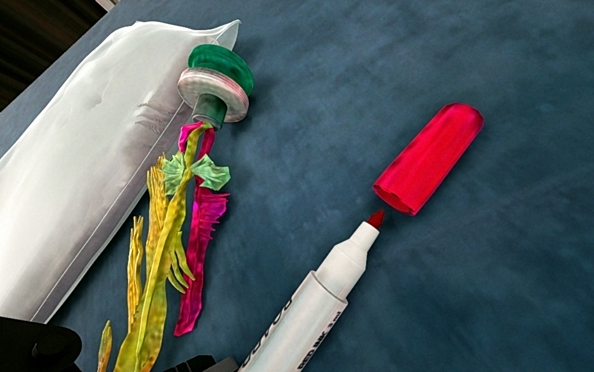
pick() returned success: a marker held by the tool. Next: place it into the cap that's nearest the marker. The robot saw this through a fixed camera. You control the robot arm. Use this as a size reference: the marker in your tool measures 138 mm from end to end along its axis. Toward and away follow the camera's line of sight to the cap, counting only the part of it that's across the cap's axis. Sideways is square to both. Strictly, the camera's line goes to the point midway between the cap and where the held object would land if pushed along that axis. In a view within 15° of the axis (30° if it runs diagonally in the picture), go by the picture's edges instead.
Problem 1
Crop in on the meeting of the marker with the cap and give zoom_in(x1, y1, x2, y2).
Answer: zoom_in(330, 180, 450, 300)
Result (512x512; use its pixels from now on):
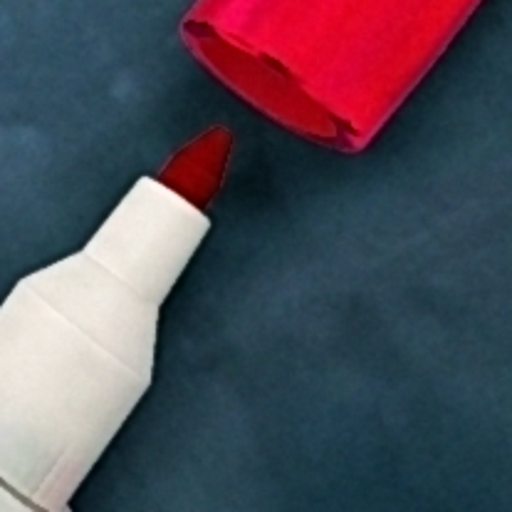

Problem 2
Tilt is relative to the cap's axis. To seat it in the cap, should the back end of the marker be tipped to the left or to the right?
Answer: left

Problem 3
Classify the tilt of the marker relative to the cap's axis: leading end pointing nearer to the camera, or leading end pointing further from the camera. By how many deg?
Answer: 2° further

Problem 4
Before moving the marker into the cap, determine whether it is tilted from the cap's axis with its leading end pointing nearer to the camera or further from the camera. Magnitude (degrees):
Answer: 2° further

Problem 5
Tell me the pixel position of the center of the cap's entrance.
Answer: [264, 86]

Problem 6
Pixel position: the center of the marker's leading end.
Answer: [224, 131]

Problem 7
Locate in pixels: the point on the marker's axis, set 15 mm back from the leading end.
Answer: [119, 279]

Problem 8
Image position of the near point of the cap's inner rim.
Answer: [278, 70]

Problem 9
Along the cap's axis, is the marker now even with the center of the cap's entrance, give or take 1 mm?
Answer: no

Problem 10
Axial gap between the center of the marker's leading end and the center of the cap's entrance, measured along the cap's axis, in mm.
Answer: 5.0 mm

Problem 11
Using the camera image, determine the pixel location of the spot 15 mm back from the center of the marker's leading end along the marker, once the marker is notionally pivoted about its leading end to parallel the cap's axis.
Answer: [108, 270]

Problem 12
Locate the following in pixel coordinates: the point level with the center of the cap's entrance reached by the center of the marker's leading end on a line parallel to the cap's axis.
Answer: [263, 85]
